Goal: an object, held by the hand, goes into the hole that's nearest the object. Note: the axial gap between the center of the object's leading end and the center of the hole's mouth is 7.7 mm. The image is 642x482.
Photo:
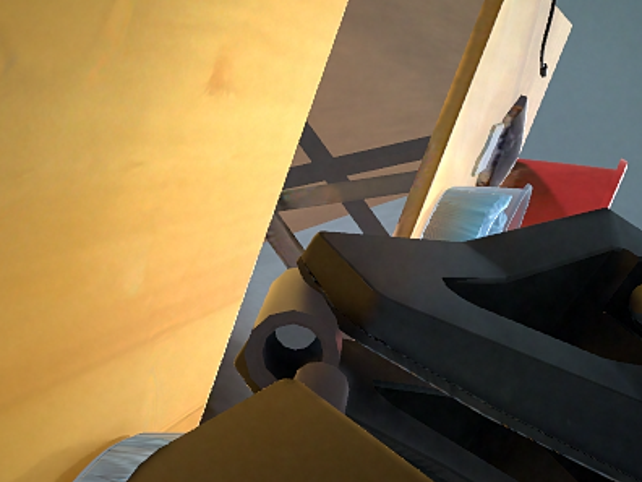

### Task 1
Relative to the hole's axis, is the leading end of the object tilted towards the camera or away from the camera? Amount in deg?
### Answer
20 degrees towards

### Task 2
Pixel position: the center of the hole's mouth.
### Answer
(292, 356)

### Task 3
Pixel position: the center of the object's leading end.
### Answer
(321, 384)

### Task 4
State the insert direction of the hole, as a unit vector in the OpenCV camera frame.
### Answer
[0.03, -0.17, 0.98]

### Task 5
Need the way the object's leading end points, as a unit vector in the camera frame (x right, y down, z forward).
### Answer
[0.16, -0.48, 0.86]

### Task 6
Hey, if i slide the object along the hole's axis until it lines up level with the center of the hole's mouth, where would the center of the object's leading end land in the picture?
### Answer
(325, 359)
